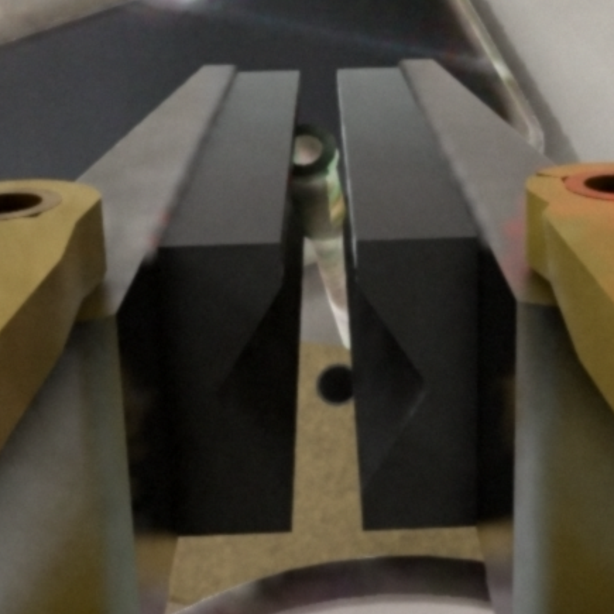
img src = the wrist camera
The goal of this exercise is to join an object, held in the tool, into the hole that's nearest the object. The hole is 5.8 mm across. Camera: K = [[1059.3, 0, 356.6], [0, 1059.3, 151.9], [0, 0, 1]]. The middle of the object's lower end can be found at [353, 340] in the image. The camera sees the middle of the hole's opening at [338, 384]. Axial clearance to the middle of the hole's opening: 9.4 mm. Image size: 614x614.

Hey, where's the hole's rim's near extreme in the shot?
[343, 402]
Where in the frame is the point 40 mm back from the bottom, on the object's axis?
[318, 191]
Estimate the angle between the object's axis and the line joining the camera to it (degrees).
26 deg
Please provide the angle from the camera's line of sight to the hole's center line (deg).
22 deg
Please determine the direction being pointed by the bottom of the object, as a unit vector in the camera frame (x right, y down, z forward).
[0.10, 0.58, 0.81]
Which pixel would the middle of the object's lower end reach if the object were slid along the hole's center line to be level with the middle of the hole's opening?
[360, 364]
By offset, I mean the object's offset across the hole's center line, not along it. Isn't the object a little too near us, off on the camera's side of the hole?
No
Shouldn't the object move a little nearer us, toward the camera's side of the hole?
Yes
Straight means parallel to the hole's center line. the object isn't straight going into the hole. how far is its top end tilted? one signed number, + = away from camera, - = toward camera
+2°
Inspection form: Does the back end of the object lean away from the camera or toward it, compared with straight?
The back end leans 2° away from the camera.
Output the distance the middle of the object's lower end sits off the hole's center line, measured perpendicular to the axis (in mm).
4.7 mm
